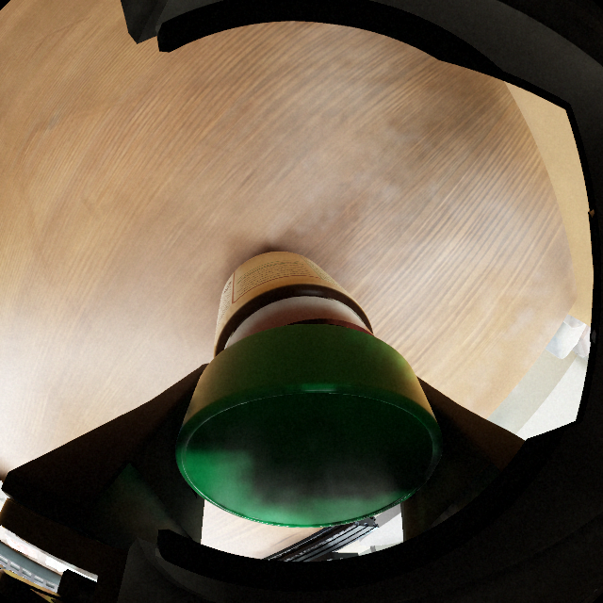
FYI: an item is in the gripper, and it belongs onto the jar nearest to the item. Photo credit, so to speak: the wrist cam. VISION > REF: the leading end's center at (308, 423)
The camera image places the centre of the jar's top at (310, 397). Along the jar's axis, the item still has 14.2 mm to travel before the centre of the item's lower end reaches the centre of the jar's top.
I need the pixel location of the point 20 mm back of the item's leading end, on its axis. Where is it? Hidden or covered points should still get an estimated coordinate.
(310, 481)
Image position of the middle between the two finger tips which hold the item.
(305, 384)
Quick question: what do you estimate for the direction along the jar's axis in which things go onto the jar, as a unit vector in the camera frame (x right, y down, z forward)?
[-0.21, -0.37, 0.90]
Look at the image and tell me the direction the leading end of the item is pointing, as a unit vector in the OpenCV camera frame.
[-0.01, -0.41, 0.91]
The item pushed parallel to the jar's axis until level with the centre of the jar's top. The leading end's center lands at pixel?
(298, 393)
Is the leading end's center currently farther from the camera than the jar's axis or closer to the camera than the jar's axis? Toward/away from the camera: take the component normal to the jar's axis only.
closer
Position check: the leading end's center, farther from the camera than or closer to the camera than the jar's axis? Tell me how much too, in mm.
closer, 3 mm
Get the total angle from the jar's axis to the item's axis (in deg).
12°
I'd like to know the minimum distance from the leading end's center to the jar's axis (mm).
5 mm
